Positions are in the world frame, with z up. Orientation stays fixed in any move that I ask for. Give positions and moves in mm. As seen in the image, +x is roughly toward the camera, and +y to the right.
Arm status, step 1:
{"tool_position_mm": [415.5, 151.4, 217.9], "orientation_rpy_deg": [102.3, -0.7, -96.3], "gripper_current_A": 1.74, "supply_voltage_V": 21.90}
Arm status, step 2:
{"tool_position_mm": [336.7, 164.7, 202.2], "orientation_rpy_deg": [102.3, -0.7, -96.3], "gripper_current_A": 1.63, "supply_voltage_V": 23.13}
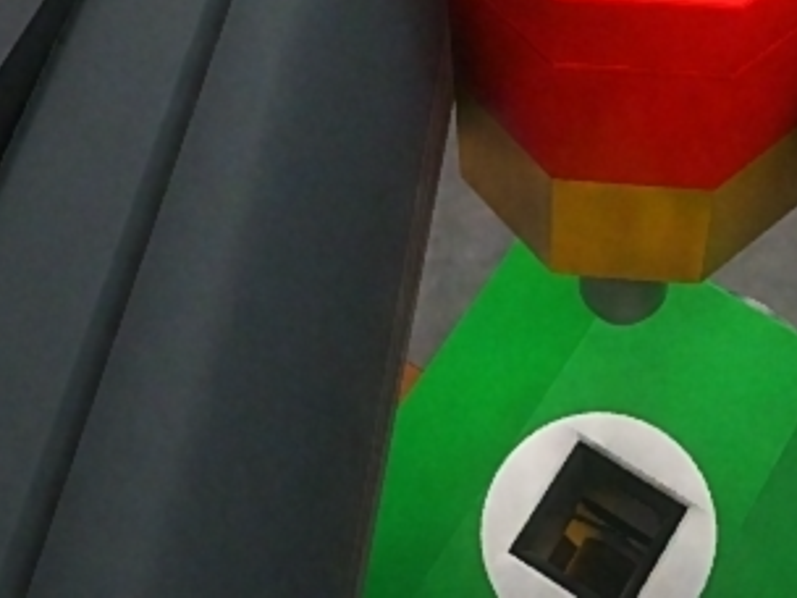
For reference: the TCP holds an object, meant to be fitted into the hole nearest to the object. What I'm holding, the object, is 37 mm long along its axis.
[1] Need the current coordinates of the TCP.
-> [336.7, 164.7, 202.2]
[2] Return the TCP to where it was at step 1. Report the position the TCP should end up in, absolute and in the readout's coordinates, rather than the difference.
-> [415.5, 151.4, 217.9]
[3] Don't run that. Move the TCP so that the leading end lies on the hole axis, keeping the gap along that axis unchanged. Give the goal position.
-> [347.6, 163.1, 202.2]
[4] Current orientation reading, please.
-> [102.3, -0.7, -96.3]
